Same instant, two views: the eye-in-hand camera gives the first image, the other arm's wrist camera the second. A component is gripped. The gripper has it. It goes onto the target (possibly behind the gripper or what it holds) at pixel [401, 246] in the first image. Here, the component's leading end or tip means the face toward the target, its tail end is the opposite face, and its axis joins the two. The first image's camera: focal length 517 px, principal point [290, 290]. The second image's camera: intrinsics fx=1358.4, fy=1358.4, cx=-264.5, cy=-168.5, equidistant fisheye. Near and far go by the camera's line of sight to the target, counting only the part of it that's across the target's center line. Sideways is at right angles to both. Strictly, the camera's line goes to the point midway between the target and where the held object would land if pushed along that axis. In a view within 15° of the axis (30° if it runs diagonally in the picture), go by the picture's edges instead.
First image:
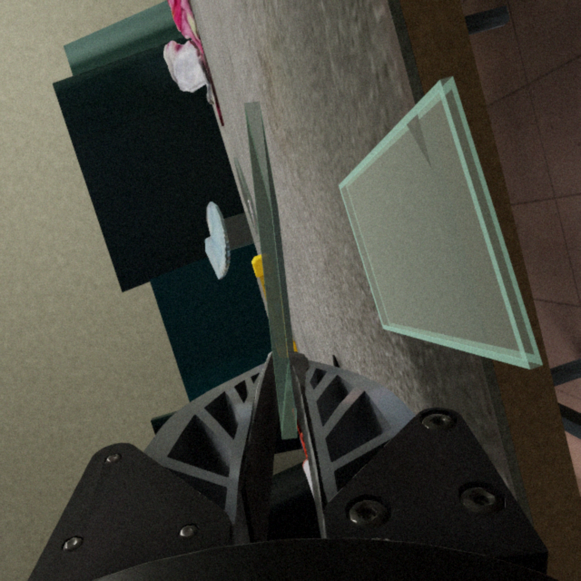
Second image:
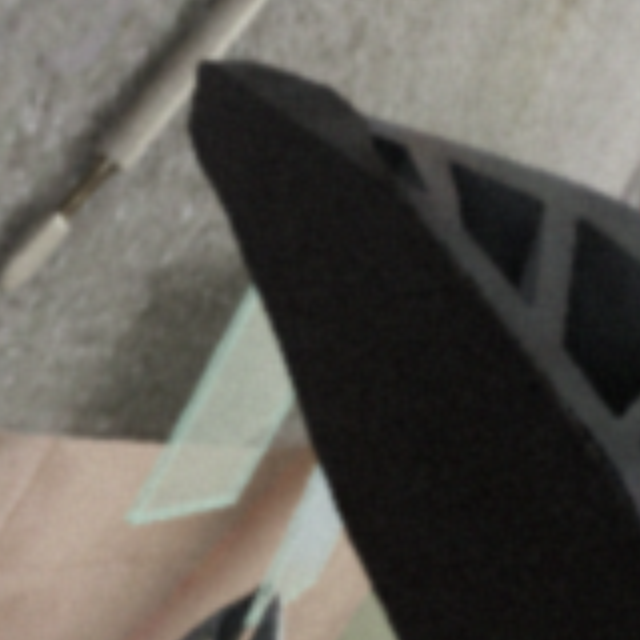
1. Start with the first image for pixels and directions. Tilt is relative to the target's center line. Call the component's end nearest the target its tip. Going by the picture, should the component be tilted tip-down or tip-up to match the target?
tip-up

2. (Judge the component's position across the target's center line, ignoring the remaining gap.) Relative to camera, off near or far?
Near

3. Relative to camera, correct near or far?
Far

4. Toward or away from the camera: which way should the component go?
Away from the camera

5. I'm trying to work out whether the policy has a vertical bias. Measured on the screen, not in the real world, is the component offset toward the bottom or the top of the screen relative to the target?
Top

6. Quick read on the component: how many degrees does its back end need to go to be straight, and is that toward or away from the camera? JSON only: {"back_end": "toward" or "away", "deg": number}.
{"back_end": "toward", "deg": 6}

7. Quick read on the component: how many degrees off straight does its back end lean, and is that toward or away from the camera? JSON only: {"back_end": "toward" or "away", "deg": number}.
{"back_end": "away", "deg": 6}

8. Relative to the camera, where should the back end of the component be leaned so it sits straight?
Toward the camera
